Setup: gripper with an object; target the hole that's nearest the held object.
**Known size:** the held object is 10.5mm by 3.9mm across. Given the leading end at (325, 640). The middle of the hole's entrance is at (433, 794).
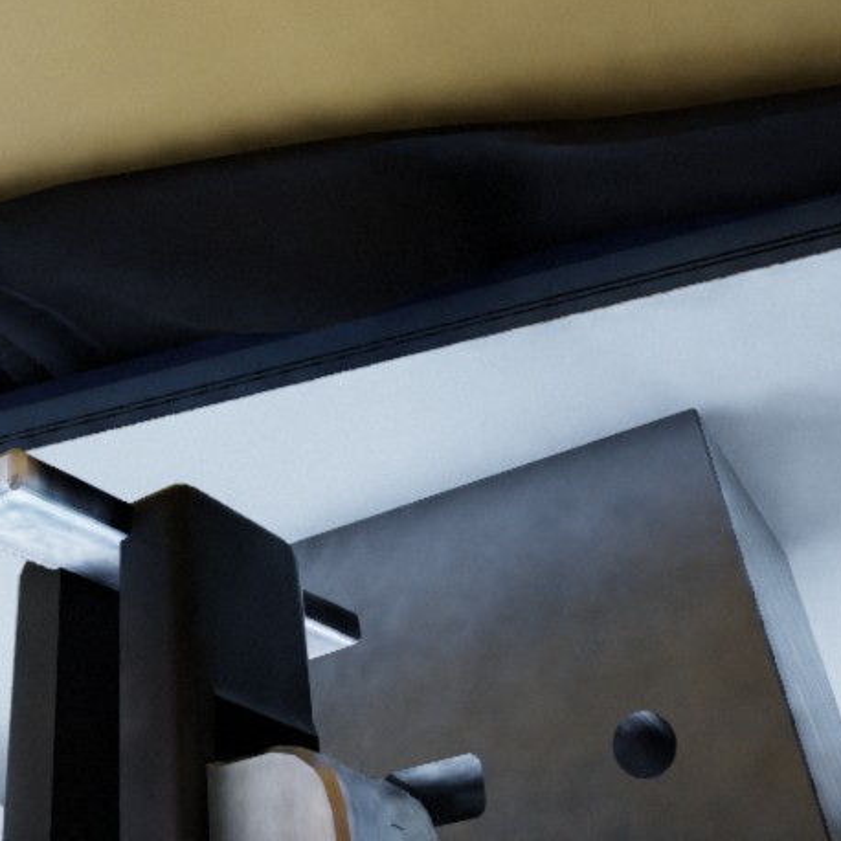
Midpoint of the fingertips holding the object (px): (160, 553)
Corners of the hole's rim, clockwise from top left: (381, 775), (479, 751), (488, 815), (386, 838)
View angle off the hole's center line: 31 degrees
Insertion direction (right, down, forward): [0.52, 0.57, 0.63]
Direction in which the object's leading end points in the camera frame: [0.54, 0.46, 0.70]

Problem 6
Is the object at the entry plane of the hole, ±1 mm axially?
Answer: No
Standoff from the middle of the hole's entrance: 30.0 mm
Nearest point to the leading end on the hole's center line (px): (317, 719)
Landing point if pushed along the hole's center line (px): (436, 721)

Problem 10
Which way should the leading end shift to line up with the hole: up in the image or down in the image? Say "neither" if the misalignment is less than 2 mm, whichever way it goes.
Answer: Down

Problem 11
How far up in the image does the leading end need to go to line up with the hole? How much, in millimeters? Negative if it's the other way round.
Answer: -8.0

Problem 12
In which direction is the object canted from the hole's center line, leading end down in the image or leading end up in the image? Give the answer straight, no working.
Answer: Up

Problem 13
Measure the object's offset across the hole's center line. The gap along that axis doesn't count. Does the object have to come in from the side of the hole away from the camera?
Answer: Yes

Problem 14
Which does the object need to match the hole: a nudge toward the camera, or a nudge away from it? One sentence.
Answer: It needs a nudge toward the camera.

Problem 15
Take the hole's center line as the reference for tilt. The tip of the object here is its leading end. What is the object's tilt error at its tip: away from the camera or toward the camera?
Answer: The tip is off by 4° away from the camera.

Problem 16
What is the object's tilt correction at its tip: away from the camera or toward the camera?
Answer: The tip needs 4° toward the camera.

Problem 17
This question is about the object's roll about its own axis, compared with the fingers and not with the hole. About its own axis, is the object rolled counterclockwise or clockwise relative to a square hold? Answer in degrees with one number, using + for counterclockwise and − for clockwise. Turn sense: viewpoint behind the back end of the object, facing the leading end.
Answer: -1

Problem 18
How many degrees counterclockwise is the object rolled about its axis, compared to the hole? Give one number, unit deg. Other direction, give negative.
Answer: 1

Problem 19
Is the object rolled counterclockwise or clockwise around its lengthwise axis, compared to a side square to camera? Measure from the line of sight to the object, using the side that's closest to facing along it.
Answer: Counterclockwise
